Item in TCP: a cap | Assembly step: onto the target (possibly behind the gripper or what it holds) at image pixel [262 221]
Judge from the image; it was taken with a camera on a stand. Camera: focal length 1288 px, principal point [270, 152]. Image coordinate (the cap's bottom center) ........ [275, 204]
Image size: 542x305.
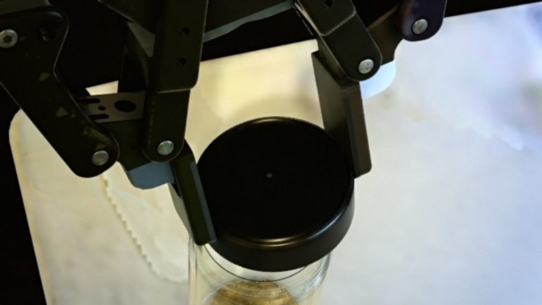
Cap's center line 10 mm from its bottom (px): [273, 186]
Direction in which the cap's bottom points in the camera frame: [0.07, 0.59, 0.81]
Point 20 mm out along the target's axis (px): [263, 193]
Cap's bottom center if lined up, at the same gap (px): [262, 215]

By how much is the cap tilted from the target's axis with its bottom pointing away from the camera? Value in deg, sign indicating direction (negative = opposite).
-7

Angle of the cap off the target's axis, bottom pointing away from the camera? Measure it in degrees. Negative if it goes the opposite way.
-7

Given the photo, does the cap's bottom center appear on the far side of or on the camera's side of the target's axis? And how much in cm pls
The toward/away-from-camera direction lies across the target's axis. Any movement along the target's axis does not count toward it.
Far side, 0.40 cm

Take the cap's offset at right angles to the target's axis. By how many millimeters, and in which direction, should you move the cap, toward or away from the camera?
4.0 mm toward the camera

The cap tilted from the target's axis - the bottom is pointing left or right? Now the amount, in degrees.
Right, 6 deg

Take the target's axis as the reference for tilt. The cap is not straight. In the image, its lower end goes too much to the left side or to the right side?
right
